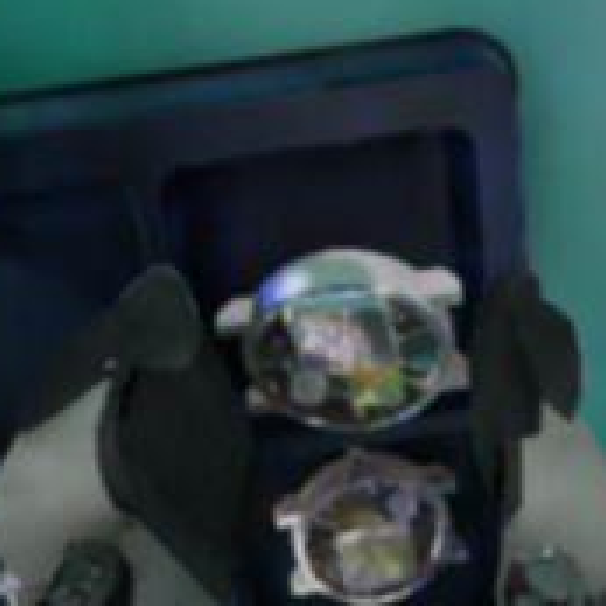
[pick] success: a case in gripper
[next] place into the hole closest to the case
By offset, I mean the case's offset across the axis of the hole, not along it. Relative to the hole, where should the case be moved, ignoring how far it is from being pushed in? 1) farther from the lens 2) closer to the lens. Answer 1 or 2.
1

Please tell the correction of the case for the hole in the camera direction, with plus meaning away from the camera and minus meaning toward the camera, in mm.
+1.2 mm

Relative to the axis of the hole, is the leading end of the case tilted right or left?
right

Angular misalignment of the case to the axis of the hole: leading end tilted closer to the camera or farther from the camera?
closer

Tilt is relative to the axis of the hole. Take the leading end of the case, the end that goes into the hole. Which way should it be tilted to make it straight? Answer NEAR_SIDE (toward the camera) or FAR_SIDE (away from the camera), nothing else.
FAR_SIDE
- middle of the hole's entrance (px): (334, 294)
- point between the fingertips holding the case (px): (346, 306)
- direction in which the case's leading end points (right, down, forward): [0.05, -0.52, 0.86]
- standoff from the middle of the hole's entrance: 14.7 mm
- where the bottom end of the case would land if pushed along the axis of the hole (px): (336, 288)
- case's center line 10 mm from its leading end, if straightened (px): (354, 350)
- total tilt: 17°
